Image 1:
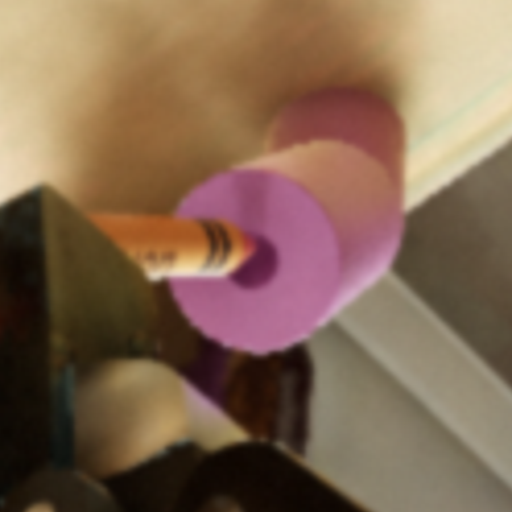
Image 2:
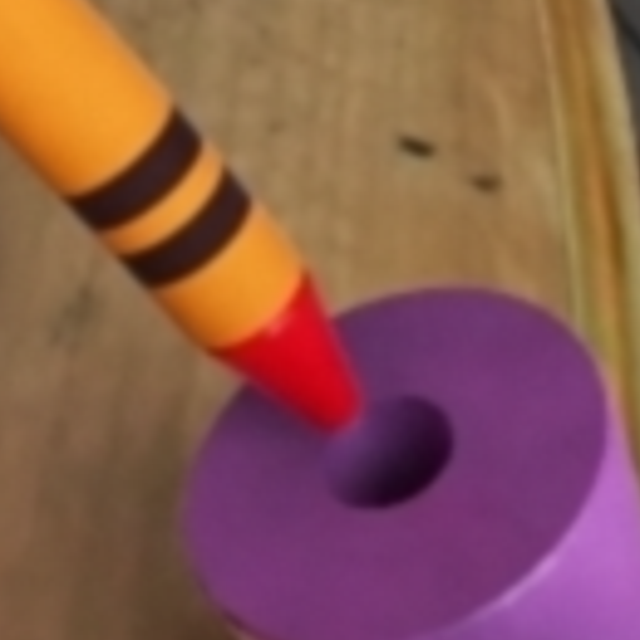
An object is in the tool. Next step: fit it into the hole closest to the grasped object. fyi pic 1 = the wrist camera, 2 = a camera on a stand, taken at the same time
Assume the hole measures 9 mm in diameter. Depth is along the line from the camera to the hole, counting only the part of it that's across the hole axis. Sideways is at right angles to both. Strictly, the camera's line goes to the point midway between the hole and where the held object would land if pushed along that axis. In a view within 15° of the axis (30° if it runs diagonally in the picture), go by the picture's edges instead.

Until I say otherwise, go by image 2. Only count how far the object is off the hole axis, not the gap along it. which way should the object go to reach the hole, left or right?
right
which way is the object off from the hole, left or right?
left
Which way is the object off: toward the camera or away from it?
Away from the camera, 2 mm.
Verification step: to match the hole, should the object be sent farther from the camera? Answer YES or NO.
NO
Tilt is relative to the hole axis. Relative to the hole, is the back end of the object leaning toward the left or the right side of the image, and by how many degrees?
Toward the left side, 8 degrees
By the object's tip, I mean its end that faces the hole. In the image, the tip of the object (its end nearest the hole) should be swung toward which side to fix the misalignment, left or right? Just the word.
left
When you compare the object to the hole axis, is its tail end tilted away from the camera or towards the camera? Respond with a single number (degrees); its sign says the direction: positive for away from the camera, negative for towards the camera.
6
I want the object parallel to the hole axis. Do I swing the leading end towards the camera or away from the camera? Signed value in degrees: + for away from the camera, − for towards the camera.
6
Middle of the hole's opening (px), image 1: [251, 261]
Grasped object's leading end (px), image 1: [245, 246]
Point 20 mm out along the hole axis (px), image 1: [209, 284]
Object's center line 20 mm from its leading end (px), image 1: [193, 246]
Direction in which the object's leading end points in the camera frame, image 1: [0.54, 0.01, 0.84]
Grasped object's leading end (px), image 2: [342, 415]
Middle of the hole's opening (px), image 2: [386, 451]
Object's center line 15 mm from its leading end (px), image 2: [206, 251]
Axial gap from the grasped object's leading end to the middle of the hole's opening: 2 mm
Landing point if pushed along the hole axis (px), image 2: [356, 439]
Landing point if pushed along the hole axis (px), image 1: [250, 244]
